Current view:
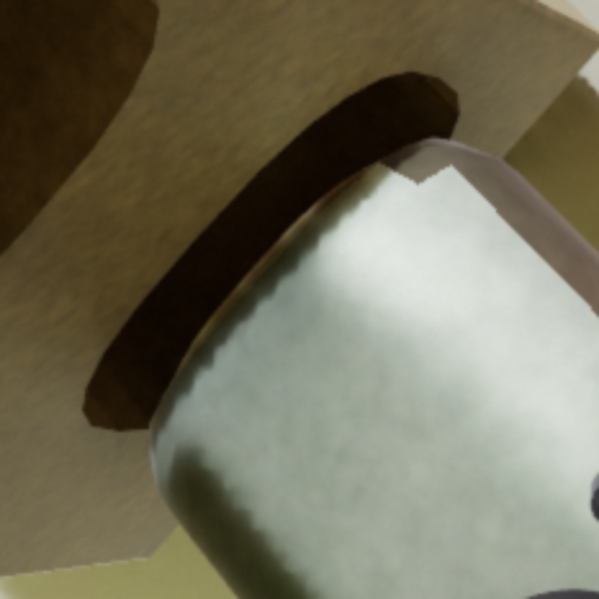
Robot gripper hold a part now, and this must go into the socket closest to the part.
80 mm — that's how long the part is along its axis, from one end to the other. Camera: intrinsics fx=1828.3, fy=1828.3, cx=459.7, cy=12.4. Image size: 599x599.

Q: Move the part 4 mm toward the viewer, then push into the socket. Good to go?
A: Yes. It's already straight, so go ahead.
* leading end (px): [294, 279]
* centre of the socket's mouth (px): [277, 257]
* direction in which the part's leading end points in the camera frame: [-0.65, -0.63, 0.43]
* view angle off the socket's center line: 66 degrees
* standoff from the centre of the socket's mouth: 1 mm
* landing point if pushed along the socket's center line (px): [287, 271]
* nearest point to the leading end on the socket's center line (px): [284, 265]
